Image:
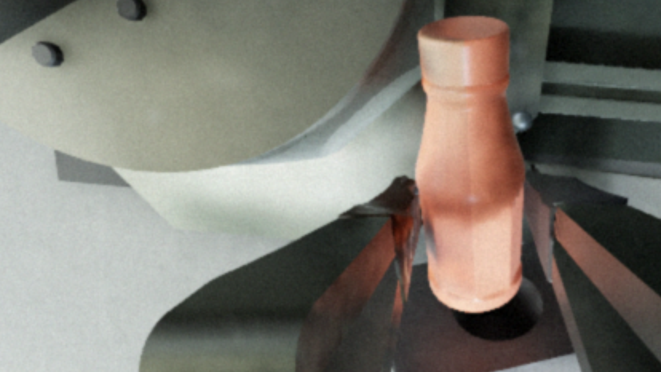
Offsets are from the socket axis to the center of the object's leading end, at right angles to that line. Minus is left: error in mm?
-7 mm

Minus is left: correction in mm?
7 mm
